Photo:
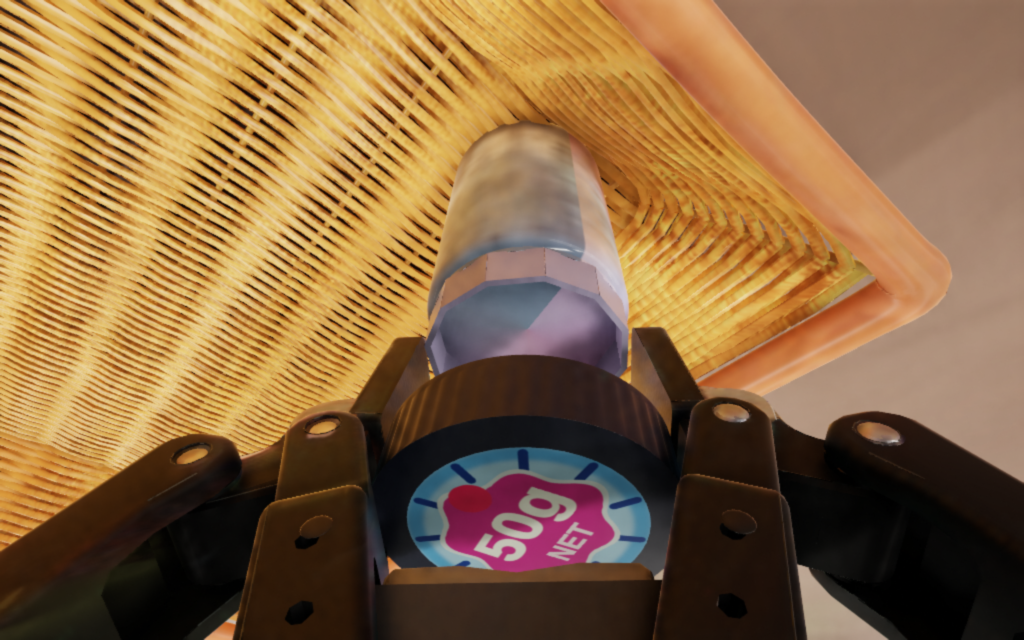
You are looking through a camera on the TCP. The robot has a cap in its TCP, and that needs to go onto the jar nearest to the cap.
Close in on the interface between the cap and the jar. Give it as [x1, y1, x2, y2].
[310, 180, 760, 630]
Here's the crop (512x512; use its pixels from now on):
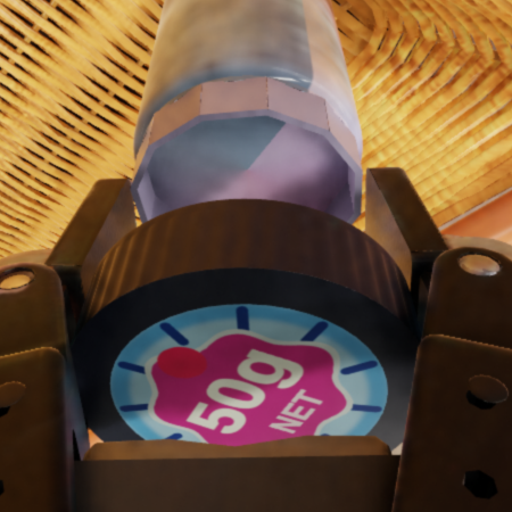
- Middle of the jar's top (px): [247, 201]
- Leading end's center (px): [247, 322]
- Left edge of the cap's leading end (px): [89, 319]
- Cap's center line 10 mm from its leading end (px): [246, 376]
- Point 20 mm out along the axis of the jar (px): [246, 286]
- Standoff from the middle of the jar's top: 26.9 mm
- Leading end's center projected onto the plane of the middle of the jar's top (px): [248, 202]
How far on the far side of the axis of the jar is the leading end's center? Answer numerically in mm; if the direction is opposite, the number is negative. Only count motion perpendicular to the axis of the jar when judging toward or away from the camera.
0.1
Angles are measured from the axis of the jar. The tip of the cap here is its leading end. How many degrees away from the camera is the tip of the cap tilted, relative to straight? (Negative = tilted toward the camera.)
8°
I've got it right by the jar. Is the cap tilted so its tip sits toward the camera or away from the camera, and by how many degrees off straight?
Tip away from the camera, 8°
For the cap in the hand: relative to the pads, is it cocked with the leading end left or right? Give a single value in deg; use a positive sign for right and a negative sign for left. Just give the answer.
1
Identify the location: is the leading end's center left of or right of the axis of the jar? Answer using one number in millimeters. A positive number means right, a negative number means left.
0.2
